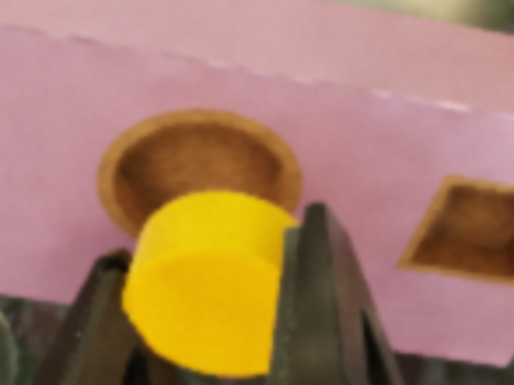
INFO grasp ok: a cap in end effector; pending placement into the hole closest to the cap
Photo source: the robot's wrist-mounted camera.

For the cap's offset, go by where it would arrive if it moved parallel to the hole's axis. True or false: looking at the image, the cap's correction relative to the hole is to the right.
False

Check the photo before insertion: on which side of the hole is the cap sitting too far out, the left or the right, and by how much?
The right, 5 mm

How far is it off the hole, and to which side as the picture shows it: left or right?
5 mm to the right

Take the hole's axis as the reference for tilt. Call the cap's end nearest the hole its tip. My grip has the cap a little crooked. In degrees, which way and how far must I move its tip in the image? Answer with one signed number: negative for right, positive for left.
8°

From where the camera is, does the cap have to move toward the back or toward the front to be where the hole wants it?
back

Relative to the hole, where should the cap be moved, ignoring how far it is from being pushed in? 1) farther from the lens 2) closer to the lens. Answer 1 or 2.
1
